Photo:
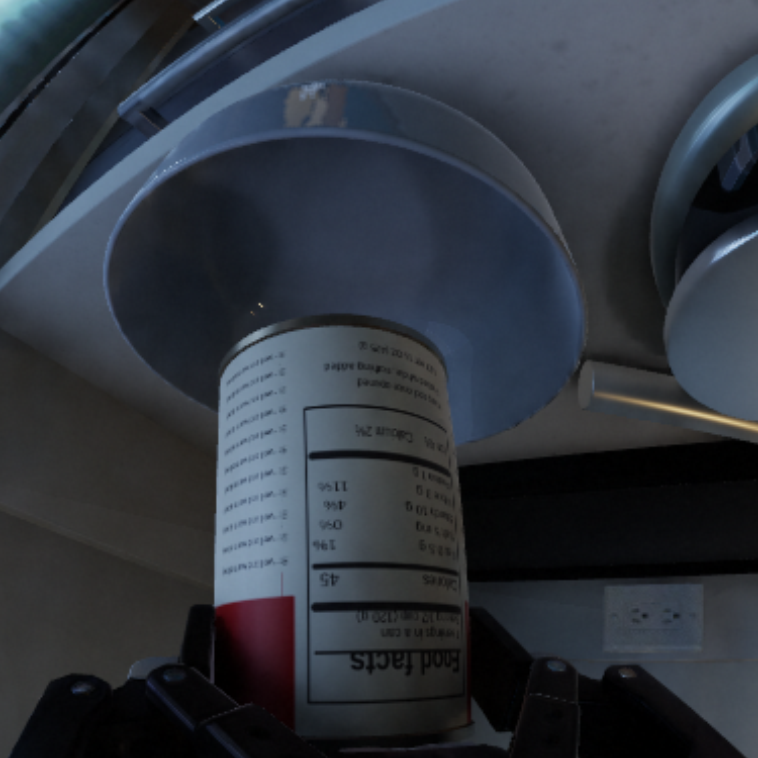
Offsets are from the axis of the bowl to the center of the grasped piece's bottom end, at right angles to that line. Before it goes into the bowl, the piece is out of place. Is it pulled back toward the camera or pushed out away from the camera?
Pulled back

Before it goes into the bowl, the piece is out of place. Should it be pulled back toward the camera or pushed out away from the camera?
Pushed out

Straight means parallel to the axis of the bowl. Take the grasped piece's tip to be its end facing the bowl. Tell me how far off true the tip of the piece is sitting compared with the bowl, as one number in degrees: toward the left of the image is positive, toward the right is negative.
10°

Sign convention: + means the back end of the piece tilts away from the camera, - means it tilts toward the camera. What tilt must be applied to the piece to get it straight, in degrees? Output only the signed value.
-4

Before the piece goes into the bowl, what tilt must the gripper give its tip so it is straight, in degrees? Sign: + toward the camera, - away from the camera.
-4°
